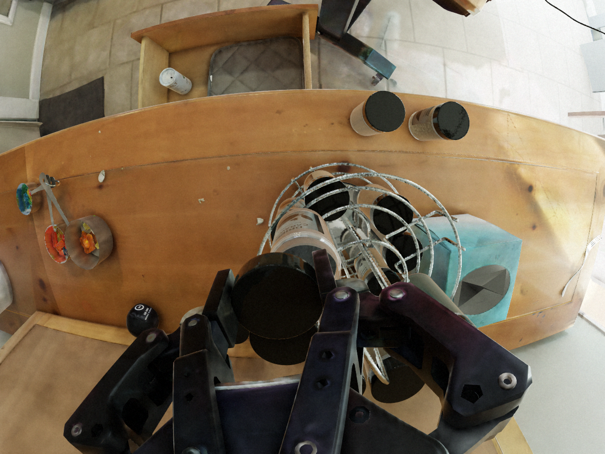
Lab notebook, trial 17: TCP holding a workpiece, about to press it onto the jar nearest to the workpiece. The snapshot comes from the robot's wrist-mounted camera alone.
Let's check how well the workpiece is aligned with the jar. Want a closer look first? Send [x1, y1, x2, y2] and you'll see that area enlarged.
[220, 180, 440, 400]
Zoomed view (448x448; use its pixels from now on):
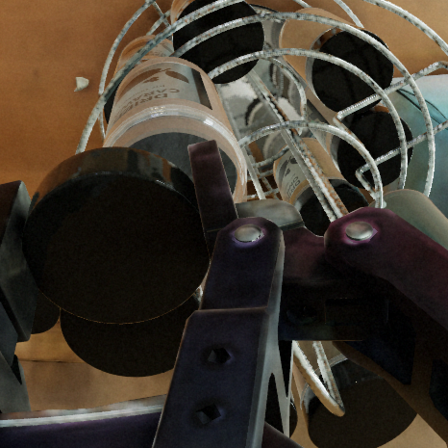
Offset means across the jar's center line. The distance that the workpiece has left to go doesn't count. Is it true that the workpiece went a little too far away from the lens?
Yes
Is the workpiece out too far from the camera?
Yes
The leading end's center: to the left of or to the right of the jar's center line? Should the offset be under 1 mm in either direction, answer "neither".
Left
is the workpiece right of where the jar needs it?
no
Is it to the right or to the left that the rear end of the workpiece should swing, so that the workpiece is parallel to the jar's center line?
Left
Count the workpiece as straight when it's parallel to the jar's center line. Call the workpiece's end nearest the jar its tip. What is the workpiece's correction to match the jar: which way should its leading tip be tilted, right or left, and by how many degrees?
Right, 2.7 degrees
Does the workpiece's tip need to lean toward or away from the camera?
It needs to lean away from the camera.
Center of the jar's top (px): (172, 199)
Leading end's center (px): (117, 226)
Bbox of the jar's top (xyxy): [97, 127, 247, 262]
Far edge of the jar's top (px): (168, 263)
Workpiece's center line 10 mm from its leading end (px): (116, 250)
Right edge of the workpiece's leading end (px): (206, 227)
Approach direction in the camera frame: [-0.01, -0.26, 0.96]
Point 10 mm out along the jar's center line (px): (173, 216)
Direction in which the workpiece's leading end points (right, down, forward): [-0.06, -0.36, 0.93]
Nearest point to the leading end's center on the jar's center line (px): (174, 221)
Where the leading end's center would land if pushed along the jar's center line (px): (120, 203)
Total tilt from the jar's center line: 6.1°
